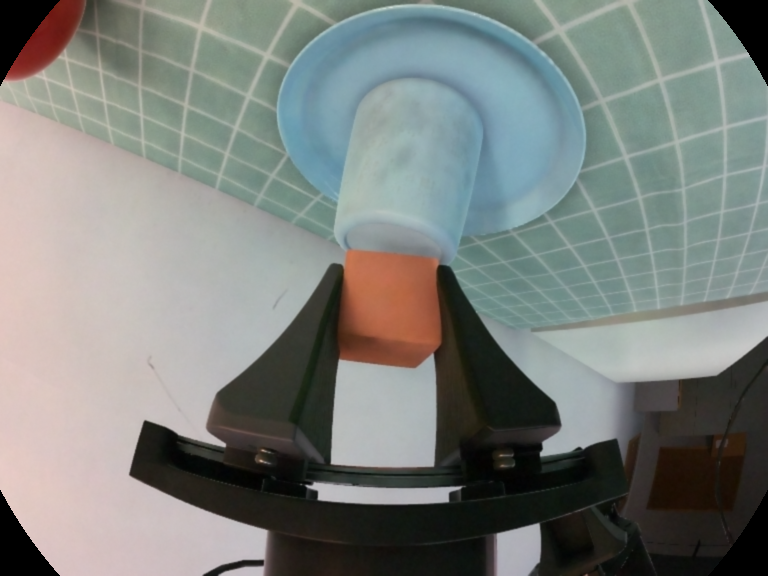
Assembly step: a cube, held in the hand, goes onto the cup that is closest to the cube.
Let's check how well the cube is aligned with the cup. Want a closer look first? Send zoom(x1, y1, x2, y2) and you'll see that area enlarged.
zoom(300, 150, 530, 380)
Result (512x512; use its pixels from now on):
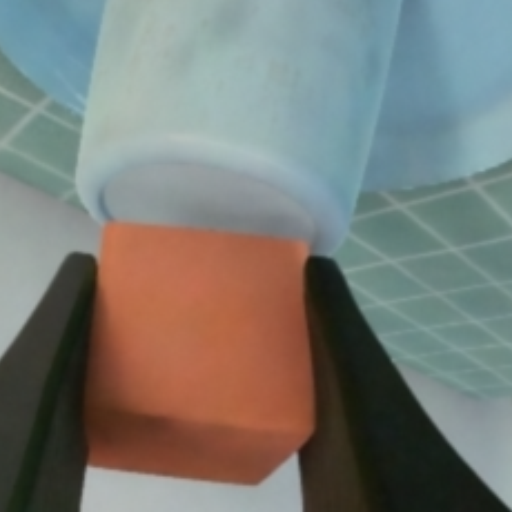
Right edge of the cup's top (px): (341, 249)
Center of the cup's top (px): (208, 219)

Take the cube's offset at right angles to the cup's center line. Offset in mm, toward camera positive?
3.9 mm

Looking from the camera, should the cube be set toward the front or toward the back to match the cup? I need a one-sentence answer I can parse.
It should be set toward the back.
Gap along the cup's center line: 0.0152 m
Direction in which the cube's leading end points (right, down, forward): [0.04, -0.88, 0.47]
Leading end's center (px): (193, 282)

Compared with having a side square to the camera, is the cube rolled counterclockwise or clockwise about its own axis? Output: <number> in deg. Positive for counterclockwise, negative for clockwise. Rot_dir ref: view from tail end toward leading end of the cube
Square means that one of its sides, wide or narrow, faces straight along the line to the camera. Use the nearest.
-7.3

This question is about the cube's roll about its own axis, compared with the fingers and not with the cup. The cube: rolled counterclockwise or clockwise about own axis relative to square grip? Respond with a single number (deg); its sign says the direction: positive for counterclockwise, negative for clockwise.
-6.5
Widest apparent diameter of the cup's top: 275 px
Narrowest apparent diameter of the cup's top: 122 px

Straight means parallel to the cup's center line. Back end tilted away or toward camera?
toward

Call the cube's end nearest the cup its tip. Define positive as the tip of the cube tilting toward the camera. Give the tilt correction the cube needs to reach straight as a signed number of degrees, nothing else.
10.2
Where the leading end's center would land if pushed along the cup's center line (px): (208, 211)
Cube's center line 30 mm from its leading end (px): (187, 435)
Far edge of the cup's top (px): (197, 269)
